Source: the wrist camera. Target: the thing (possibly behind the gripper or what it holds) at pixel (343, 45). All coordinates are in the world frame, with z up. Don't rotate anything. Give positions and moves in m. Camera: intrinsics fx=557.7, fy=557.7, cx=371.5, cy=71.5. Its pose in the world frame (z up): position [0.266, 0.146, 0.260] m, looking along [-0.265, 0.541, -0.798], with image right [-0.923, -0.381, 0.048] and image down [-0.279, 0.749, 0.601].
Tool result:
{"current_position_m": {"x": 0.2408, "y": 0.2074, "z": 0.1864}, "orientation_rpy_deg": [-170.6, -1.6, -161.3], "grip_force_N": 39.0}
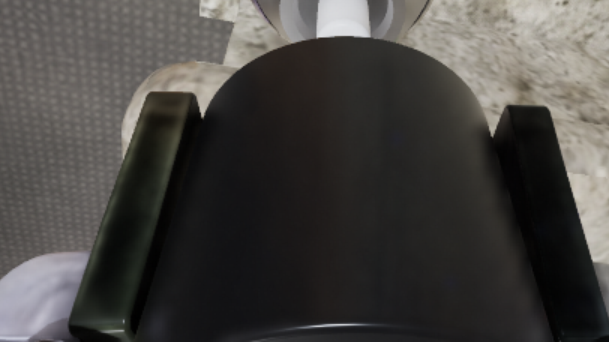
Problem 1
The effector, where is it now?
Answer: {"x": 0.2408, "y": 0.2074, "z": 0.1864}
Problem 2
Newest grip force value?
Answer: 39.0 N
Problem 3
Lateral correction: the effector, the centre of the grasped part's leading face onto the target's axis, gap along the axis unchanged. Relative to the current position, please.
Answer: {"x": 0.0016, "y": -0.0035, "z": 0.0000}
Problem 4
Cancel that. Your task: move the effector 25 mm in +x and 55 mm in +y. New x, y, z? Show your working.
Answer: Now at {"x": 0.2408, "y": 0.2074, "z": 0.1864}
Move by {"x": 0.0250, "y": 0.0550, "z": 0.0000}
x: 0.2408 + 0.0250 = 0.2658
y: 0.2074 + 0.0550 = 0.2624
z: 0.1864 + 0.0000 = 0.1864
Final answer: {"x": 0.2658, "y": 0.2624, "z": 0.1864}
